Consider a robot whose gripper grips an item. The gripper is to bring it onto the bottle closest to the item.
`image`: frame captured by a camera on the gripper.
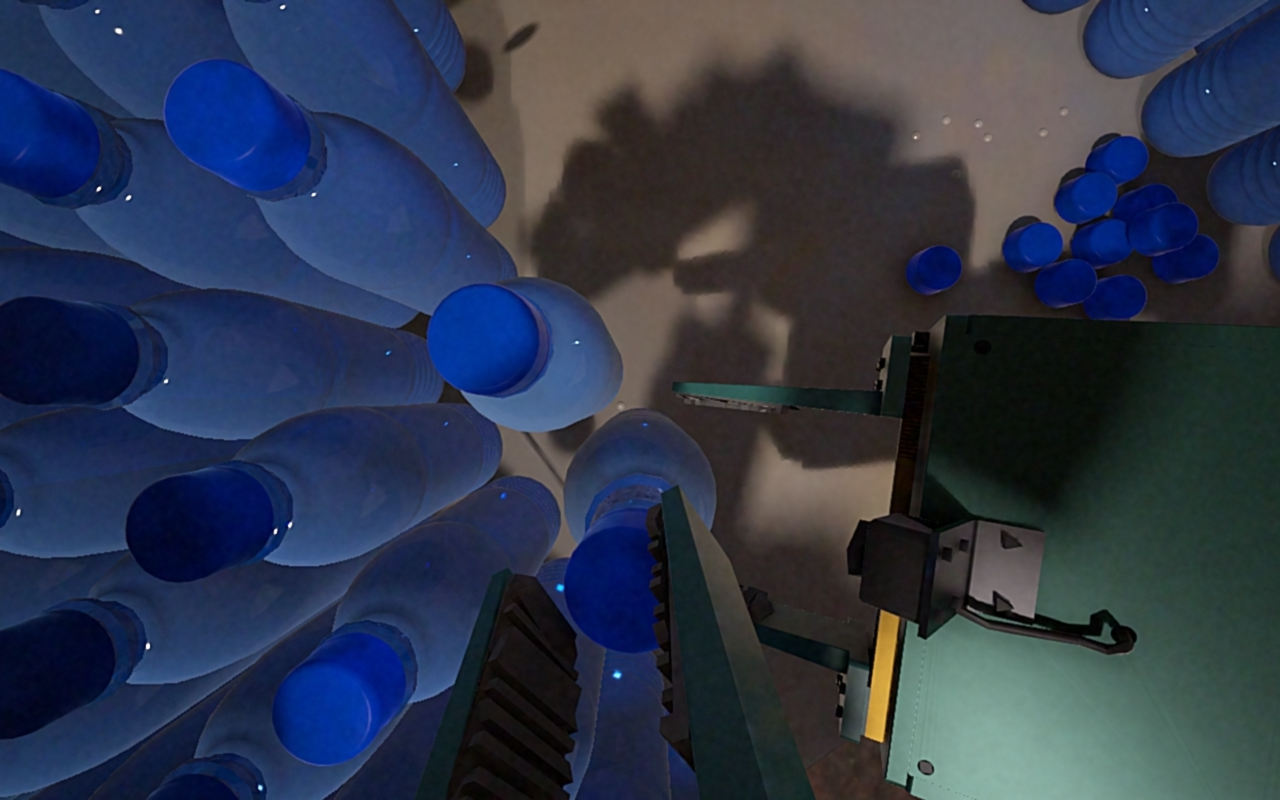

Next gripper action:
Tilt the item's tail end 10 degrees right and 5 degrees to the near side, pivoting on its leading end. Shift the item 2.9 mm to the near side. Then guide it straight on.

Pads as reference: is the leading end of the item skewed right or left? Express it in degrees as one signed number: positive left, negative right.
0

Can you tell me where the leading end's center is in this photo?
(636, 566)

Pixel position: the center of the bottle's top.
(639, 546)

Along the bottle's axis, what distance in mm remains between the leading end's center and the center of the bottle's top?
5.6 mm

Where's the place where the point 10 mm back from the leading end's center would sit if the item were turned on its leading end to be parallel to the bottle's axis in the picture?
(636, 582)

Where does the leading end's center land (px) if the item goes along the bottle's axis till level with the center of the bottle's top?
(636, 558)

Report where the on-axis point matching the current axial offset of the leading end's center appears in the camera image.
(638, 554)
